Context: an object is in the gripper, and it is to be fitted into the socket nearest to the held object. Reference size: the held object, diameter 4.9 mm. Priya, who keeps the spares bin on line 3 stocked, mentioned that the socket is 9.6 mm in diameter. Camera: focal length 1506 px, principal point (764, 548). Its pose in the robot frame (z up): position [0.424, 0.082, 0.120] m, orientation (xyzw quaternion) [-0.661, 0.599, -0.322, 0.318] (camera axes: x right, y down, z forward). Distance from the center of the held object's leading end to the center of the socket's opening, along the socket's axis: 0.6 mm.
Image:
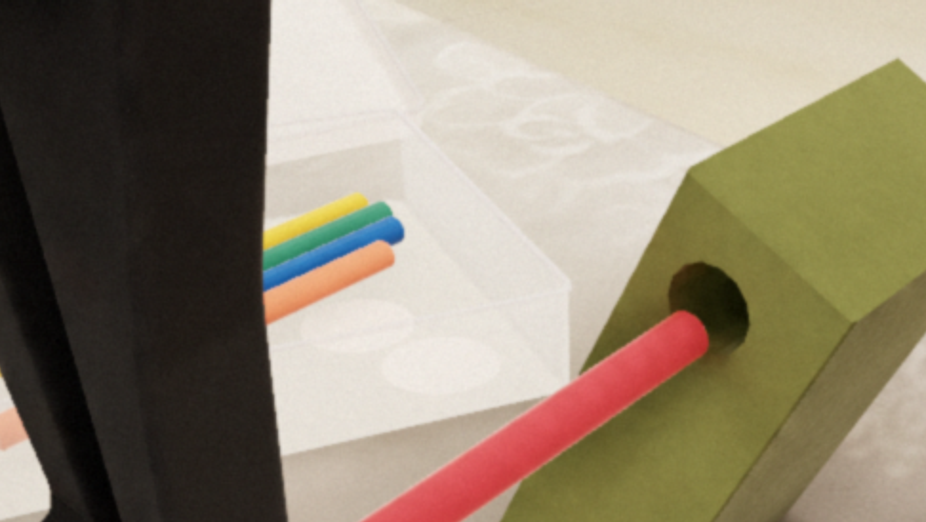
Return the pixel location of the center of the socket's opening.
(708, 309)
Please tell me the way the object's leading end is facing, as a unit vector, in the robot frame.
[0.81, -0.57, 0.12]
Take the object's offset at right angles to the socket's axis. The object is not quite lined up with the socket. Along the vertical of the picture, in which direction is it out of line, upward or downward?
Downward
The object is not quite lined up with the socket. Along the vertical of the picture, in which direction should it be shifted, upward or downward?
Upward
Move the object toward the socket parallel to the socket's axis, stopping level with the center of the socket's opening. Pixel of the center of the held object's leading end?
(696, 328)
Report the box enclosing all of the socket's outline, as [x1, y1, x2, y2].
[668, 262, 749, 354]
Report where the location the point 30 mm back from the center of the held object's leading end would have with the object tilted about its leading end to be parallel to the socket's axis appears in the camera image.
(488, 466)
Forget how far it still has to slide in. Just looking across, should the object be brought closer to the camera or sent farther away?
closer
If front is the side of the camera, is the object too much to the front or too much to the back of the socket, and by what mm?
Too much to the back, 2.7 mm.
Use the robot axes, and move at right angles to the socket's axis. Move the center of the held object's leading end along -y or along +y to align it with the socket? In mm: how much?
-y, 1.2 mm
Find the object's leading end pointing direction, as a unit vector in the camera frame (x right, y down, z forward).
[0.63, -0.53, 0.56]
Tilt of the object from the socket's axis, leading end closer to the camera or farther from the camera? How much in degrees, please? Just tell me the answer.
closer, 10 deg
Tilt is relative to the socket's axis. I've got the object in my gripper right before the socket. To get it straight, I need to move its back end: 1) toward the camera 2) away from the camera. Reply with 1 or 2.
1
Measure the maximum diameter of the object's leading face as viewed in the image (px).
50 px
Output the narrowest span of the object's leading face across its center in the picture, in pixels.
30 px
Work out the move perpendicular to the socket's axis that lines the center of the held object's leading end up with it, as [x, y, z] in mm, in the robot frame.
[-0.6, -1.2, 2.6]
